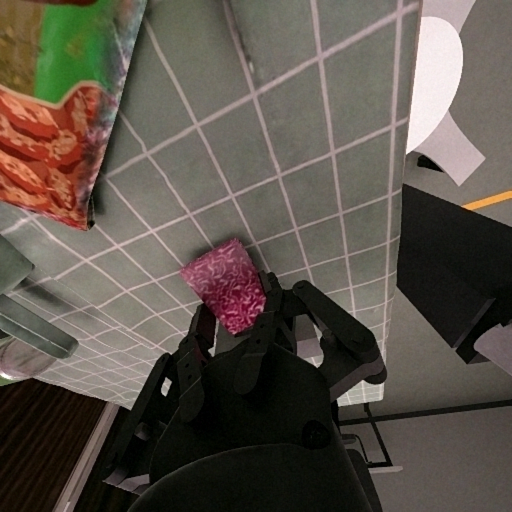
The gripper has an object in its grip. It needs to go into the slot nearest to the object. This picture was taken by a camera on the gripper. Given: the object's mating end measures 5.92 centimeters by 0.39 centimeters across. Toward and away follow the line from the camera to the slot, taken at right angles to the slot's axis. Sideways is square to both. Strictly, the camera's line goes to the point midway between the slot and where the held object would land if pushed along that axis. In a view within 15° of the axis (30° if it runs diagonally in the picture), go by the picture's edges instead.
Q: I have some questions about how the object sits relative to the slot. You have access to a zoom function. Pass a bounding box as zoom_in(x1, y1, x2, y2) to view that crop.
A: zoom_in(190, 230, 310, 350)
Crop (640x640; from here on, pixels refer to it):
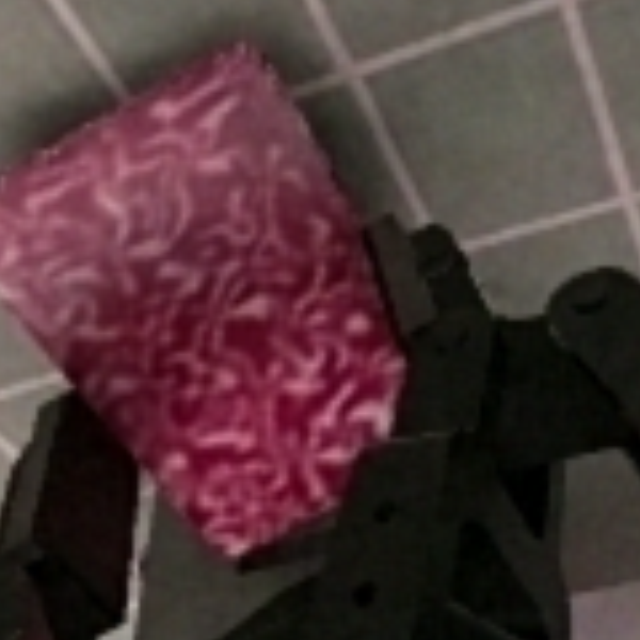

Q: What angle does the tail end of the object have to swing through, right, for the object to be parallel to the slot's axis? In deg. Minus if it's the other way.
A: 1

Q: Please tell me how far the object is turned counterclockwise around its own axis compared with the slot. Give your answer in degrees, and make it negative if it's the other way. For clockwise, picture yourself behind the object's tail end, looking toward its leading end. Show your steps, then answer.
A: Across its leading end, its midline runs from [231, 552] to [474, 423]
Matched to the slot, that would run from [233, 531] to [479, 443]
So it's rolled about 12° counterclockwise
Final answer: 12

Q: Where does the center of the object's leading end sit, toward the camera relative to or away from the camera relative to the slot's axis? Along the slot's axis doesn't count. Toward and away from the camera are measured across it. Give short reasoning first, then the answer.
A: Leading end at [351, 489], slot at [377, 529]
Gap along the axis ≈ 7.3 mm
Pushed straight in, it lands at [364, 508]
Its miss has a component of 24.9 px away from the camera
Scale that way ≈ 4.32 px/mm
Offset = 24.9 / 4.32 = 5.8 mm
Final answer: away

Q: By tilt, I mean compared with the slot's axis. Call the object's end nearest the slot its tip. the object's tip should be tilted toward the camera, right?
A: no

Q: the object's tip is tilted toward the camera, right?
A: yes
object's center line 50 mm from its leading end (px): [216, 303]
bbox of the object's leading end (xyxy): [232, 416, 478, 559]
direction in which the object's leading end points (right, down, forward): [0.48, 0.79, 0.38]
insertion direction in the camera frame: [0.36, 0.74, 0.57]
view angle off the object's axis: 51°
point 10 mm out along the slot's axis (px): [359, 503]
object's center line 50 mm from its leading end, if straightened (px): [244, 330]
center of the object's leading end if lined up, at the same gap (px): [364, 510]
